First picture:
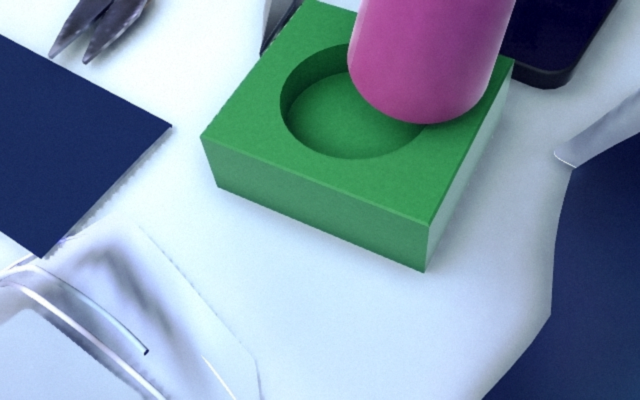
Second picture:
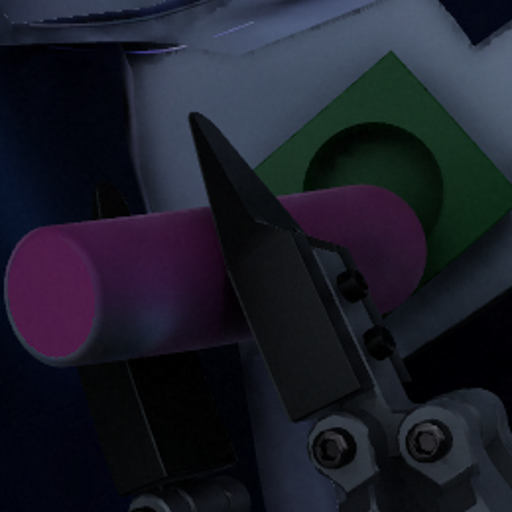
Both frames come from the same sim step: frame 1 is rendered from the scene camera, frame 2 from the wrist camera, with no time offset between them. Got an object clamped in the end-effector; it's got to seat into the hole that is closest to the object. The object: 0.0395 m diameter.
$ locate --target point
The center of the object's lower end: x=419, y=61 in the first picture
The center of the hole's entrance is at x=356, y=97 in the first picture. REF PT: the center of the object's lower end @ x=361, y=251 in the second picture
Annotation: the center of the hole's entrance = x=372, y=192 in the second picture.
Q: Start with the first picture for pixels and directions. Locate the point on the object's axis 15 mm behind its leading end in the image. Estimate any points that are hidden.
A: x=429, y=26
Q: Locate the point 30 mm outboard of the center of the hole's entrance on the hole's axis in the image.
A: x=352, y=15
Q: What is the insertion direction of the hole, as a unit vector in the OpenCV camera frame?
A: [0.08, 0.55, 0.83]
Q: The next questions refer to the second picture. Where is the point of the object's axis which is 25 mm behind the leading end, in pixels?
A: x=330, y=257
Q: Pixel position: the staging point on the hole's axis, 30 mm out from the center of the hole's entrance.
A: x=361, y=185
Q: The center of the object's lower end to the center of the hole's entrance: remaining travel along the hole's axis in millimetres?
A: 9 mm
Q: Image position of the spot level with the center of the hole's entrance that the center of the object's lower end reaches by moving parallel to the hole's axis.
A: x=364, y=250
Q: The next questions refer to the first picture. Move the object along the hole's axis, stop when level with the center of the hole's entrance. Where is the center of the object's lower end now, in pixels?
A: x=417, y=82
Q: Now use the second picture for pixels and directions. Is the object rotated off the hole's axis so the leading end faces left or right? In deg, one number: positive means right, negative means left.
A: 12
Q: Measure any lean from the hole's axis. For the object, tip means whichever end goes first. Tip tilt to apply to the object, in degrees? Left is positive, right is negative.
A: +12°
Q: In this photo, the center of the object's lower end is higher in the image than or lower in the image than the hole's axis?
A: lower
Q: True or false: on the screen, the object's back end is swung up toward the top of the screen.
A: False
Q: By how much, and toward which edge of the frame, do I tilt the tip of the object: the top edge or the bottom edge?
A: 2° toward the bottom edge
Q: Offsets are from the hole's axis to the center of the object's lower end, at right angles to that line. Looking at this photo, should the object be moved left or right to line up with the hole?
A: It should be moved right.
